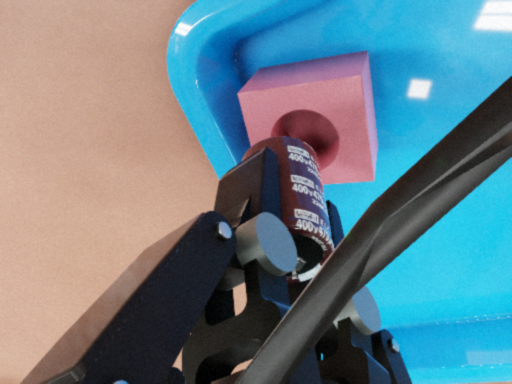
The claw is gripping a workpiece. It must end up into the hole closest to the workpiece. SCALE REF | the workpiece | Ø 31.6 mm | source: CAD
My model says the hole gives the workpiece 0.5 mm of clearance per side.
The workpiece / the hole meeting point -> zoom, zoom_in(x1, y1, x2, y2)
zoom_in(230, 50, 420, 240)
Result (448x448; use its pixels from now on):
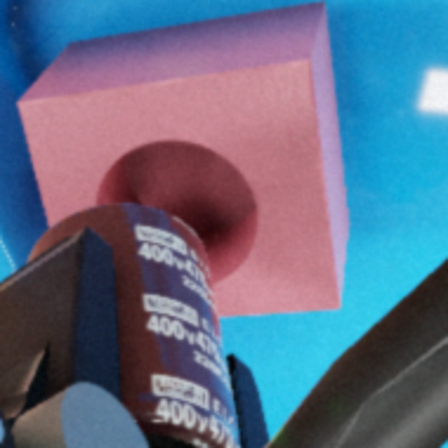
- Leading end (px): (116, 273)
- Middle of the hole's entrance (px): (175, 218)
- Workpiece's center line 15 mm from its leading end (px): (121, 334)
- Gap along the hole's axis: 31.6 mm
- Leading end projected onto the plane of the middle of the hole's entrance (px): (152, 197)
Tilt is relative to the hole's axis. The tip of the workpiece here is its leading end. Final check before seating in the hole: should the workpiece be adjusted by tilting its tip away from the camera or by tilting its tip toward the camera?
It should be adjusted by tilting its tip 7° away from the camera.
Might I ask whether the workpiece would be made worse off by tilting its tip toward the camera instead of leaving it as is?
Yes
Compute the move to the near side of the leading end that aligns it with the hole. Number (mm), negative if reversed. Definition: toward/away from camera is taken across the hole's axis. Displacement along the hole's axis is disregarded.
-2.1
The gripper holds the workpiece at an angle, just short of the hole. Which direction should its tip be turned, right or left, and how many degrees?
Right, 19 degrees
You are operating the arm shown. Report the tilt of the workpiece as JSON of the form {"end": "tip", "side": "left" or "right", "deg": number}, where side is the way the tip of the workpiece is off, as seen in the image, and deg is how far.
{"end": "tip", "side": "left", "deg": 19}
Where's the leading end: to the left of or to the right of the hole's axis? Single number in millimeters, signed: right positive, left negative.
-5.7
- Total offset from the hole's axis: 6.1 mm
